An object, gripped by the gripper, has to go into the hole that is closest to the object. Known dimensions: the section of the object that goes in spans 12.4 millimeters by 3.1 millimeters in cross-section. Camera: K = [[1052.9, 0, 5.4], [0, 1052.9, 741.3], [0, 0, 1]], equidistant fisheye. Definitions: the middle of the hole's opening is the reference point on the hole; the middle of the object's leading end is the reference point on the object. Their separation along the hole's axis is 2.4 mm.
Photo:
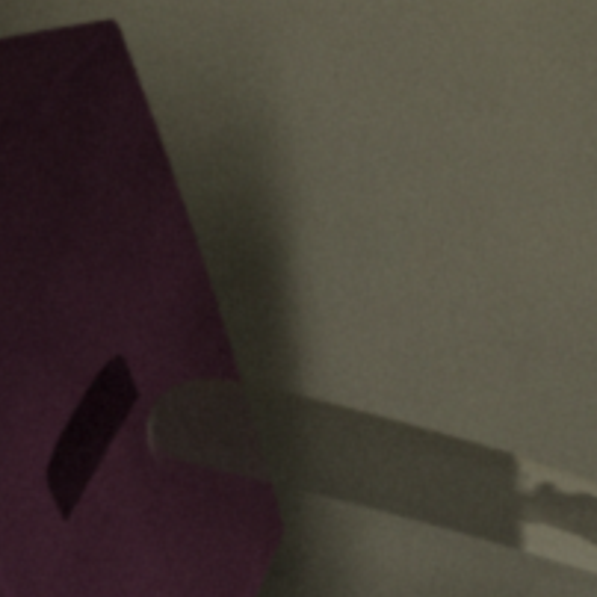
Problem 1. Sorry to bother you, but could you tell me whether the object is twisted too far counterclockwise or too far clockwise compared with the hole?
Clockwise
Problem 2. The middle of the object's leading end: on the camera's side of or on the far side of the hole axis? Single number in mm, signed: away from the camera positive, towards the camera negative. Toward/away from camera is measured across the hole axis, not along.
6
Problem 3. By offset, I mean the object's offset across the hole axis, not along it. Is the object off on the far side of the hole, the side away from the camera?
Yes
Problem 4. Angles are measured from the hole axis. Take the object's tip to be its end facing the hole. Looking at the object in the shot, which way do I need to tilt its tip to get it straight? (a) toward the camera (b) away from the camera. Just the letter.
b
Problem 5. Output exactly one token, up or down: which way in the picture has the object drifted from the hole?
up
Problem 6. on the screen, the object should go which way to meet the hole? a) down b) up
a
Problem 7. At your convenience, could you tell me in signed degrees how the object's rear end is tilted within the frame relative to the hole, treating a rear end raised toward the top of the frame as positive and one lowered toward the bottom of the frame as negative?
-10°
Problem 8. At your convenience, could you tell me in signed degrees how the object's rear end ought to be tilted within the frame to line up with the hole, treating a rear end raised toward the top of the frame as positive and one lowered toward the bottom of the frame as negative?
+10°
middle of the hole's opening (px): x=92, y=429
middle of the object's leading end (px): x=155, y=410
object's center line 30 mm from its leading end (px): x=499, y=510
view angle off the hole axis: 59°
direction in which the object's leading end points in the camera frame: [-0.86, -0.34, 0.38]
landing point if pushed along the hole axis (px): x=130, y=409
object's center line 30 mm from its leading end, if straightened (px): x=507, y=444
